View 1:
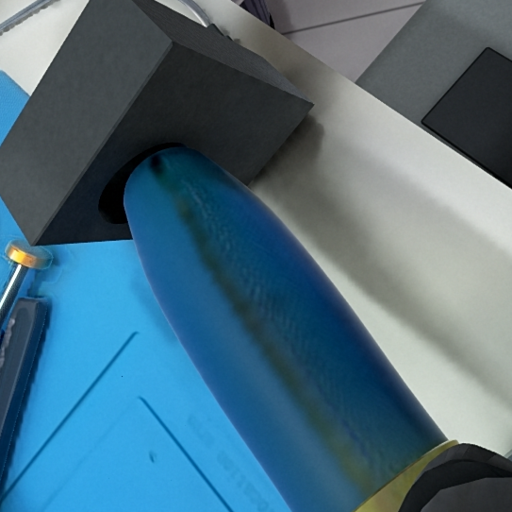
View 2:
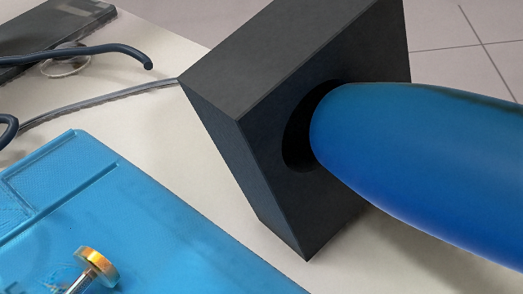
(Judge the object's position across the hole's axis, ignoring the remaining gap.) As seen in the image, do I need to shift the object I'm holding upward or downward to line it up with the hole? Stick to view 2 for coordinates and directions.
downward
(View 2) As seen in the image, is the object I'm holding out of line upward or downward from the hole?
upward
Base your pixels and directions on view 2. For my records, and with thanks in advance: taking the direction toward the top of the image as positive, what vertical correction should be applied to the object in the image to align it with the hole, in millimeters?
-4 mm
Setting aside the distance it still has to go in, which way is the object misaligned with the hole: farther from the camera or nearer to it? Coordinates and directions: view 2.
Farther
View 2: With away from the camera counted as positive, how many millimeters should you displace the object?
-3 mm
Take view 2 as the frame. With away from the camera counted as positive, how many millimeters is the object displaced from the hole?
3 mm
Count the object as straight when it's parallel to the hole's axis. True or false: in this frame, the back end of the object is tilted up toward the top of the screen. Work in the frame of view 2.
True
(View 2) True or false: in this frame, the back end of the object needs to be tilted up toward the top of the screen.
False
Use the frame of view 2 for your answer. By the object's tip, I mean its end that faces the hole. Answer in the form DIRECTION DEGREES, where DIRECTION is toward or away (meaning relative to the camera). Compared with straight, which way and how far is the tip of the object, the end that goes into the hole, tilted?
away 11
